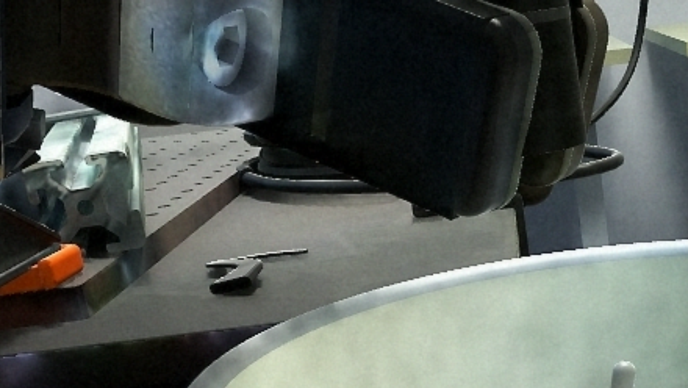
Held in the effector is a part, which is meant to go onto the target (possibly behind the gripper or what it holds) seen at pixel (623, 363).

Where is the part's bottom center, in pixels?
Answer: [531, 147]
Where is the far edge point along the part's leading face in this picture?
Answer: [532, 139]
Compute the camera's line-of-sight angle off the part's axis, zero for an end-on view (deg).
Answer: 82
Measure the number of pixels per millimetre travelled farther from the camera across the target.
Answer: 2.6
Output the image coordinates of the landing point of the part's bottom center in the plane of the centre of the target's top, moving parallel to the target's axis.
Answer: [558, 353]
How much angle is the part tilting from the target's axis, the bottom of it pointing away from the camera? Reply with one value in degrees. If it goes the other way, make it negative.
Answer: 1
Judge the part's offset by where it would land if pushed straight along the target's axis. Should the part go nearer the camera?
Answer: Yes
